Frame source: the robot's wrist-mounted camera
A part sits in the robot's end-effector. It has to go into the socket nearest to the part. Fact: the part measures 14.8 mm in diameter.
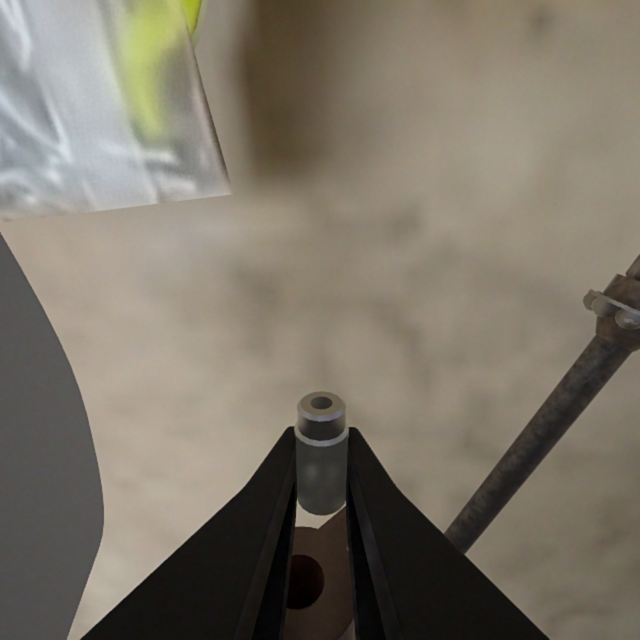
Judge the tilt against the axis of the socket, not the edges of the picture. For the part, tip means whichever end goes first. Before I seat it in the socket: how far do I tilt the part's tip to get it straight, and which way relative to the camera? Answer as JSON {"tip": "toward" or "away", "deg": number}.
{"tip": "toward", "deg": 2}
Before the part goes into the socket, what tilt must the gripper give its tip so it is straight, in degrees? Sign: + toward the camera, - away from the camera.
+2°
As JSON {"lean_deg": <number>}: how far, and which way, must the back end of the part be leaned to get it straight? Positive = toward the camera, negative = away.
{"lean_deg": -2}
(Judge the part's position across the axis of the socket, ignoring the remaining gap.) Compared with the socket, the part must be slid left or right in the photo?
Left
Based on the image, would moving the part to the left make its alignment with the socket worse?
No
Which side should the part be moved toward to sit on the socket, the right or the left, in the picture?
left
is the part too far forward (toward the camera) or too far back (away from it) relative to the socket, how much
too far back, 3.5 mm
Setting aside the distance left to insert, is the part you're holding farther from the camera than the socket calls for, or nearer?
Farther
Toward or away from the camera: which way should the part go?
Toward the camera
